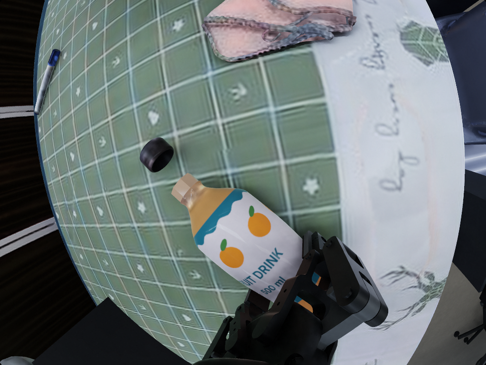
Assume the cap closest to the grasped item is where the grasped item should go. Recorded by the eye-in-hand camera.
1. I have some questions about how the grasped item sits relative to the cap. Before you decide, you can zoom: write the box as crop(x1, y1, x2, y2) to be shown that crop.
crop(130, 120, 270, 260)
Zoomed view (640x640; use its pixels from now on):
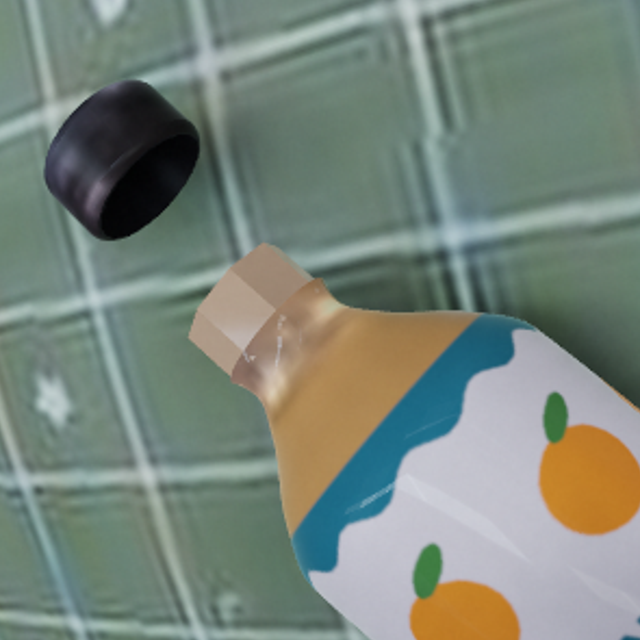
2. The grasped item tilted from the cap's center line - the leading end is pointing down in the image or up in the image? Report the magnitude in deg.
Down, 1°
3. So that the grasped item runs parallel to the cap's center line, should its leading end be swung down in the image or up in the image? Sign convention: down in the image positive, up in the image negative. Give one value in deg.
-1
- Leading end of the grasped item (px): (232, 291)
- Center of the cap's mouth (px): (150, 186)
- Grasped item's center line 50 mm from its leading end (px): (432, 465)
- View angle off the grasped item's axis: 75°
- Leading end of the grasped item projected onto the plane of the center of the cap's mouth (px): (137, 200)
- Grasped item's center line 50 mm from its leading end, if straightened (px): (430, 468)
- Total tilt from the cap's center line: 1°
